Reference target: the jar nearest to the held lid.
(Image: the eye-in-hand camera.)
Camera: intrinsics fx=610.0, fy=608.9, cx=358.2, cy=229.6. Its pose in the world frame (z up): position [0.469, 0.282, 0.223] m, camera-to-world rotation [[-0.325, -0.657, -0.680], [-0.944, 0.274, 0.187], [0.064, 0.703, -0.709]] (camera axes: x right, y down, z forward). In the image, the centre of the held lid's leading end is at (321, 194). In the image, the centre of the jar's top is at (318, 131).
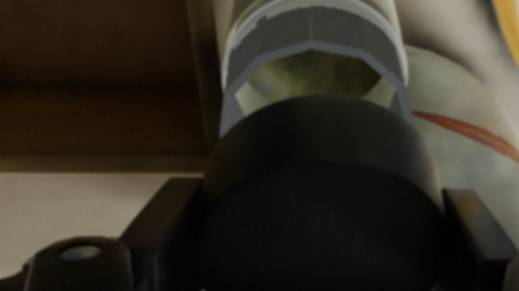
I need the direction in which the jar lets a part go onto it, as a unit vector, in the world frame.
[0.00, 0.00, -1.00]

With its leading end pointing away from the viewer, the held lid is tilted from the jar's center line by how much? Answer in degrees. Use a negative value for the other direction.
0

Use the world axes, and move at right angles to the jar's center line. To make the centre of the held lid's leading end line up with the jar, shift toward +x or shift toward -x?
+x

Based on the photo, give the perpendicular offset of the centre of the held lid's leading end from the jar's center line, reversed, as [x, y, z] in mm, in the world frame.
[4.1, -1.3, 0.0]

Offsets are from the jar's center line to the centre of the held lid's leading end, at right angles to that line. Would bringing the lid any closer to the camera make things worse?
No

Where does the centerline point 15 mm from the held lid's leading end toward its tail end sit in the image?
(322, 245)

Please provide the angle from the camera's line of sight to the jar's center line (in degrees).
35

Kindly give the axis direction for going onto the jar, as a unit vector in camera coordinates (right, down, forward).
[-0.06, -0.70, 0.71]

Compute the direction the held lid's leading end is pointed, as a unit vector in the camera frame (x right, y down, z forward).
[-0.06, -0.70, 0.71]

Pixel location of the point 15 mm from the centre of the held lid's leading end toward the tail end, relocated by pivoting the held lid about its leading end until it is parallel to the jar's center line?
(322, 245)

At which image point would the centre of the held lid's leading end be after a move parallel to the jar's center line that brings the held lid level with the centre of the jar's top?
(319, 146)
